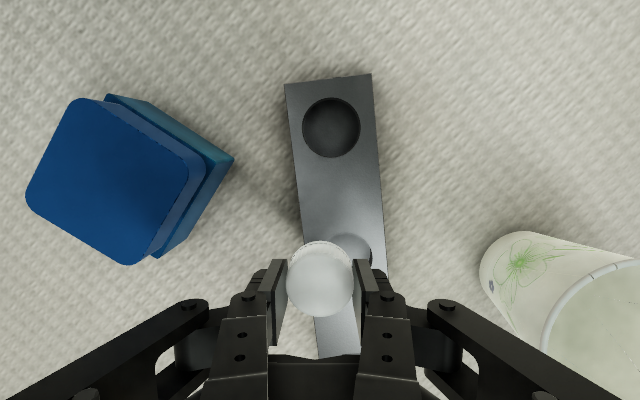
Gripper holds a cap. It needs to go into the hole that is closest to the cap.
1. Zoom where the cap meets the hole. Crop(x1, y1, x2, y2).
crop(220, 140, 420, 340)
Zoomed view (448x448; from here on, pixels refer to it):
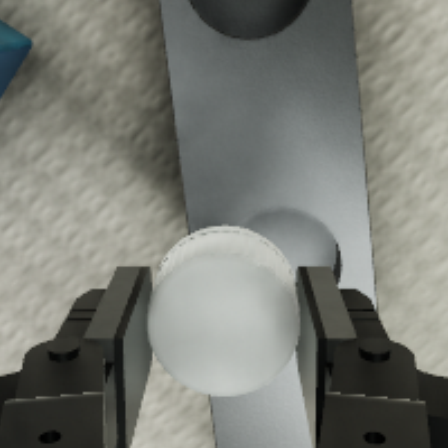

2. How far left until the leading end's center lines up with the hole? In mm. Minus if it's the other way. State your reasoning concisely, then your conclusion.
Leading end at [225, 294], hole at [280, 266]
Gap along the axis ≈ 31.1 mm
Pushed straight in, it lands at [227, 248]
Its miss has a component of 52.0 px left
Scale that way ≈ 3.75 px/mm
Offset = 52.0 / 3.75 = 13.9 mm
=> -13.9

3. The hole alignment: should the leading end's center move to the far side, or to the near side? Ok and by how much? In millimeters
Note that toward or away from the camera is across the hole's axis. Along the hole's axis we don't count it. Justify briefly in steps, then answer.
Leading end at [225, 294], hole at [280, 266]
Gap along the axis ≈ 31.1 mm
Pushed straight in, it lands at [227, 248]
Its miss has a component of 20.6 px to the near side
Scale that way ≈ 3.58 px/mm
Offset = 20.6 / 3.58 = 5.8 mm
=> 5.8 mm to the far side

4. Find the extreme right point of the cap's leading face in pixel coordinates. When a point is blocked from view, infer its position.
[296, 290]

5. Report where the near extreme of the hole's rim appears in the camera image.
[276, 207]

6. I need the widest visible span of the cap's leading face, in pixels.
142

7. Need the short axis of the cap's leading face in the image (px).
135

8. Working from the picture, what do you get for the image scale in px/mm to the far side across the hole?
3.6
